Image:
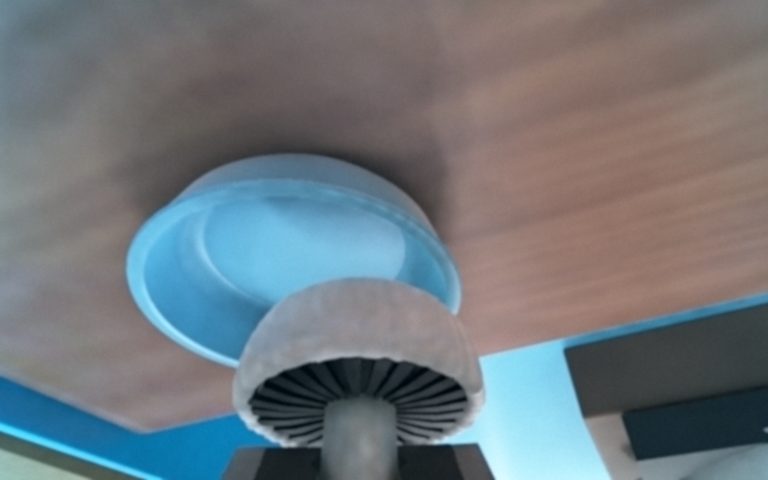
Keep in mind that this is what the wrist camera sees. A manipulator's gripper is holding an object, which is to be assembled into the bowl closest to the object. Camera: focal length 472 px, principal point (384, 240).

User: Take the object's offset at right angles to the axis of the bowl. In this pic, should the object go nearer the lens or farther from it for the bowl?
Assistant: Farther
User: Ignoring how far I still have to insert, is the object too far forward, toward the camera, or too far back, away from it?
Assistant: It's too far forward.
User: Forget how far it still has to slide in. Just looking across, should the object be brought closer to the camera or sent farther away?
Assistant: farther away
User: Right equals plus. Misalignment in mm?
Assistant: 14 mm
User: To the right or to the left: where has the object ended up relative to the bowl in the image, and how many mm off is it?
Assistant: To the right, 14 mm
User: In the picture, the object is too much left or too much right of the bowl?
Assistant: Too much right
